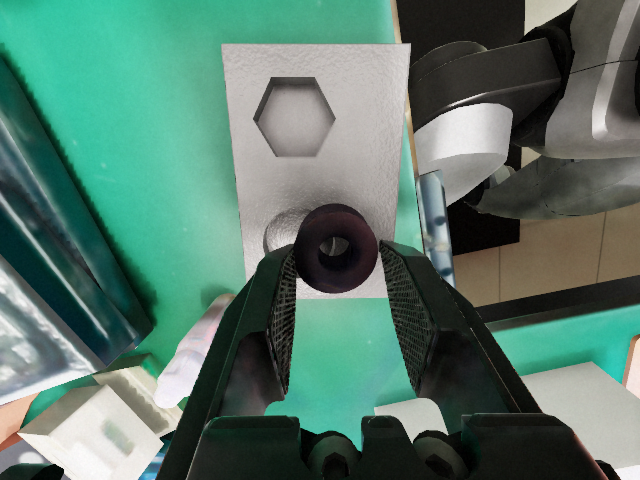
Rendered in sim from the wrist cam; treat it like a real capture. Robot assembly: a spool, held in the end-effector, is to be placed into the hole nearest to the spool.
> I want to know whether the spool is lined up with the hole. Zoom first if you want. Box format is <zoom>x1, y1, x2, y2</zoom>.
<zoom>190, 110, 400, 320</zoom>
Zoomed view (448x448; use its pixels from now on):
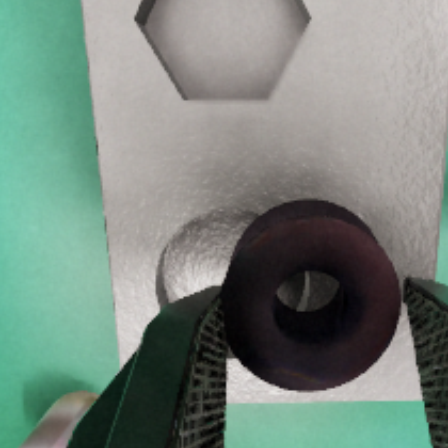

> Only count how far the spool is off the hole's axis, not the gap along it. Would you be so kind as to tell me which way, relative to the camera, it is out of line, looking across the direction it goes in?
Toward the camera

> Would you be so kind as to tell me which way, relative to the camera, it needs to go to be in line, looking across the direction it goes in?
Away from the camera

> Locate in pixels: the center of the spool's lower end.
[306, 279]

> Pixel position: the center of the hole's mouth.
[232, 287]

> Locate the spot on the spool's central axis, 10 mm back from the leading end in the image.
[310, 296]

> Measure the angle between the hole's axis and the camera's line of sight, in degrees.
19

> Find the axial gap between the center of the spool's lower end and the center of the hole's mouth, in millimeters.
12.4

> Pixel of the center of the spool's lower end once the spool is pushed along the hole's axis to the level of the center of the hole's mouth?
[302, 263]
